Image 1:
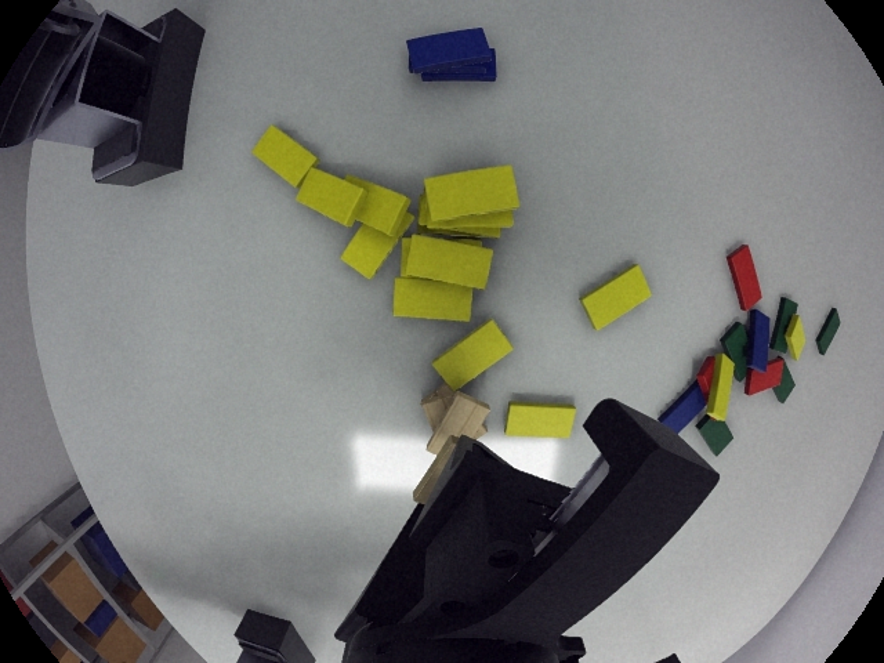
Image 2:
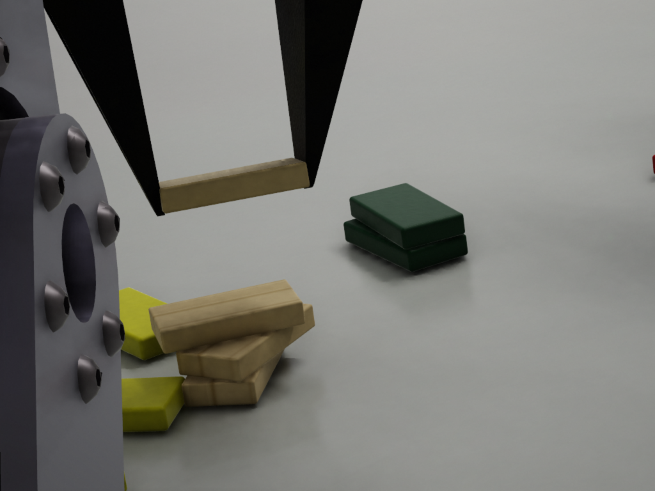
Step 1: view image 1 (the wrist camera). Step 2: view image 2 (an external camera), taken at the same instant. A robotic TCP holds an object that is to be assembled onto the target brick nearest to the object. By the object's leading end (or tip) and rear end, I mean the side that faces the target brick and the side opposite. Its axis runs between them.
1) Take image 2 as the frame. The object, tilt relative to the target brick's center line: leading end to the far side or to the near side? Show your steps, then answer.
If it were straight, the object would be seen about 73° from end-on
It's seen about 84° from end-on
Its rear end leans 84 - 73 = 11° to the far side, so its leading end points to the near side
=> Near side

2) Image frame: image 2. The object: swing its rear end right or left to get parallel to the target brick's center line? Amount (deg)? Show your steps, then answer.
Leading end at (232,197)
10 mm back along its center line: (226,161)
If it were straight, that would be at (227,162)
The difference has a component of 0.7 px left
At about 3.72 px/mm, that's 0.7 / 3.72 = 0.2 mm
Its rear end leans asin(0.2 / 10) = 1° that way, so its leading end points right
=> 1° right

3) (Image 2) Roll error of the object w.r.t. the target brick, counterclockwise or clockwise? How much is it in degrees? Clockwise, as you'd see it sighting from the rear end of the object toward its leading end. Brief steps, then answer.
Across its leading end, its midline runs from (160,210) to (304,184)
Matched to the target brick, that would run from (160,211) to (303,184)
So it's rolled about 2° clockwise
=> 2° clockwise
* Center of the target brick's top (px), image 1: (457,431)
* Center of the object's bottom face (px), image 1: (448,470)
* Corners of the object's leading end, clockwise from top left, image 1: (450,433), (487,446), (447,501), (412,492)
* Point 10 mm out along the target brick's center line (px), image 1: (457,440)
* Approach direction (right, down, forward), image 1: [0.04, -0.22, 0.97]
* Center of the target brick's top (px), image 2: (224,304)
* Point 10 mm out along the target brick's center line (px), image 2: (219,270)
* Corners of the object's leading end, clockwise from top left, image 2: (156,207), (297,181), (310,186), (164,214)
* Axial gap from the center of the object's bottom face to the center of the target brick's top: 30.2 mm
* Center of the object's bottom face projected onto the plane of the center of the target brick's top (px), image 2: (248,300)
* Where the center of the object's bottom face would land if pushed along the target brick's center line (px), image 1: (449,439)

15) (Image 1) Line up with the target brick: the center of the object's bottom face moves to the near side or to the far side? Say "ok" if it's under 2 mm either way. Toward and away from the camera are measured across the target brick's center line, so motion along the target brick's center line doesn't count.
Near side

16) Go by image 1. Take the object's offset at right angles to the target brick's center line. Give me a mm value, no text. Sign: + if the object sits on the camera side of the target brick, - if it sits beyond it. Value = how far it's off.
-5.3
